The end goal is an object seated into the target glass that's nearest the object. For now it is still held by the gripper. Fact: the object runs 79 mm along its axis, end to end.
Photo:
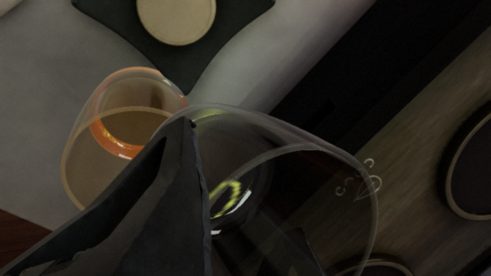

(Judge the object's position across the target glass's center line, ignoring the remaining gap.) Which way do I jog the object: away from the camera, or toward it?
away

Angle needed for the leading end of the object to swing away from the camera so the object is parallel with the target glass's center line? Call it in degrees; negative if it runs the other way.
-9

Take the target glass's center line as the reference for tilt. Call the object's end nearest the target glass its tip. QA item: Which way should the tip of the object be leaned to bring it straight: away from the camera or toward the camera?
The tip should be leaned 9° toward the camera.

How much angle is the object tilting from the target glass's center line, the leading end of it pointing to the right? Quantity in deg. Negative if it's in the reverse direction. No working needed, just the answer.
-12

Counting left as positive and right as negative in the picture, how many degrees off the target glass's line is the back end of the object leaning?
-12°

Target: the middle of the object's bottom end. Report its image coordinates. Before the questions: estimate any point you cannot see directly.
(205, 164)

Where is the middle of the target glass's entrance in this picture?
(138, 173)

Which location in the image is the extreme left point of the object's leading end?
(141, 177)

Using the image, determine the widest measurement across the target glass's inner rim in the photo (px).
141

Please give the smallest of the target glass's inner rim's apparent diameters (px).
114

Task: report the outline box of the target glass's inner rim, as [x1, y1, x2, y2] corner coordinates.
[64, 111, 205, 226]

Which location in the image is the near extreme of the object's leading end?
(199, 103)

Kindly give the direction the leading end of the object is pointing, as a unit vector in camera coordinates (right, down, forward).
[-0.43, -0.29, 0.86]

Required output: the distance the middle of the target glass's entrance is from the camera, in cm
19.3 cm

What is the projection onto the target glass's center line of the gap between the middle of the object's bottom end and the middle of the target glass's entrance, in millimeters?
8.9

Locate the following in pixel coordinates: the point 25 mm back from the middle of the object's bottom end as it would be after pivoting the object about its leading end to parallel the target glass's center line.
(213, 193)

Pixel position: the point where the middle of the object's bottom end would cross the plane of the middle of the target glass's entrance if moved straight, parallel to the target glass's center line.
(203, 155)
